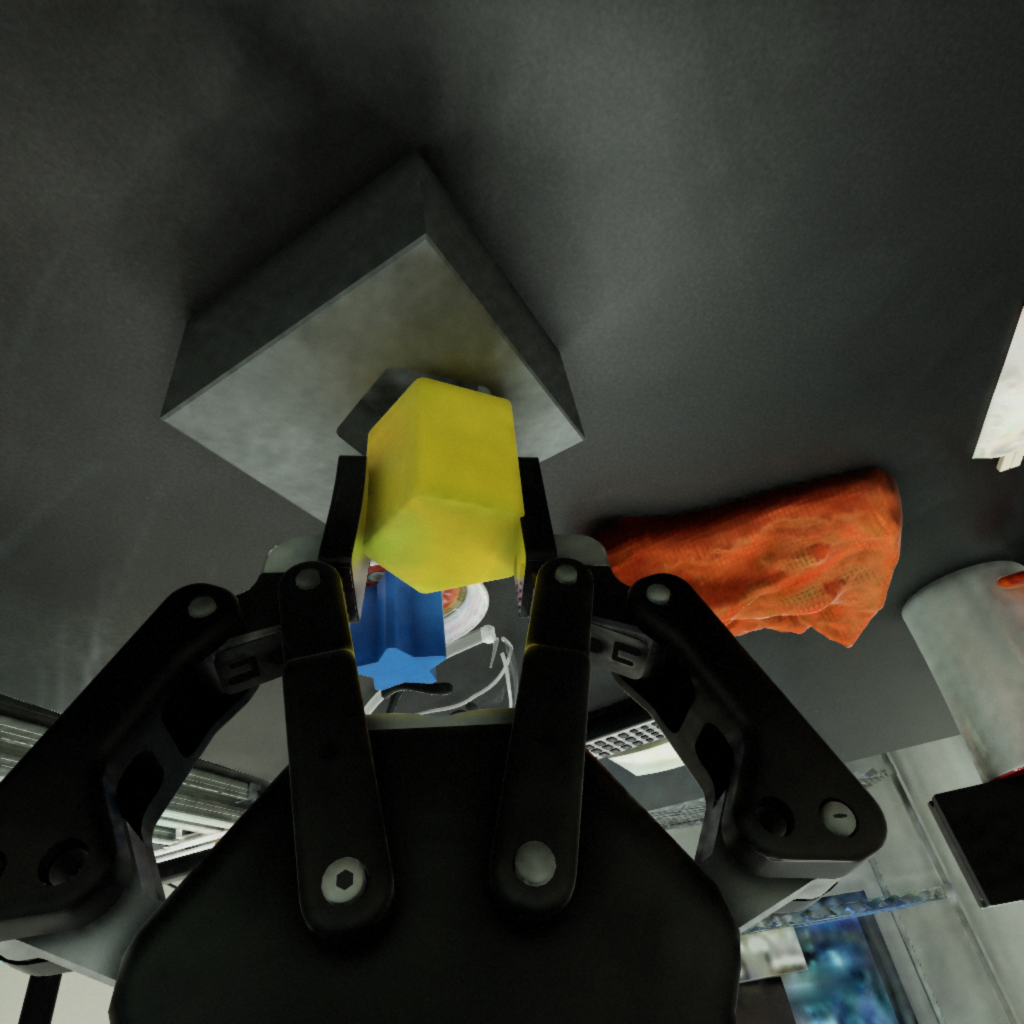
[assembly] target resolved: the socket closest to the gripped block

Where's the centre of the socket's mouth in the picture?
(420, 429)
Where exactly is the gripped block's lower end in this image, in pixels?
(445, 434)
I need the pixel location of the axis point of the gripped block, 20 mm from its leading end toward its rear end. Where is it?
(446, 487)
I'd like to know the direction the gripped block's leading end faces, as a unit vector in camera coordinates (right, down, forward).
[-0.08, -0.77, 0.63]
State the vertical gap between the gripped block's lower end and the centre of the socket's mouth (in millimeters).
2
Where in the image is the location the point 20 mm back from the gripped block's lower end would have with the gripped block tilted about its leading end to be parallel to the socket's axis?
(451, 488)
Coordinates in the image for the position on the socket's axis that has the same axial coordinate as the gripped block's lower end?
(421, 434)
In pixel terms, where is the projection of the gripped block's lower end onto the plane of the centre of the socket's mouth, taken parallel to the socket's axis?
(444, 428)
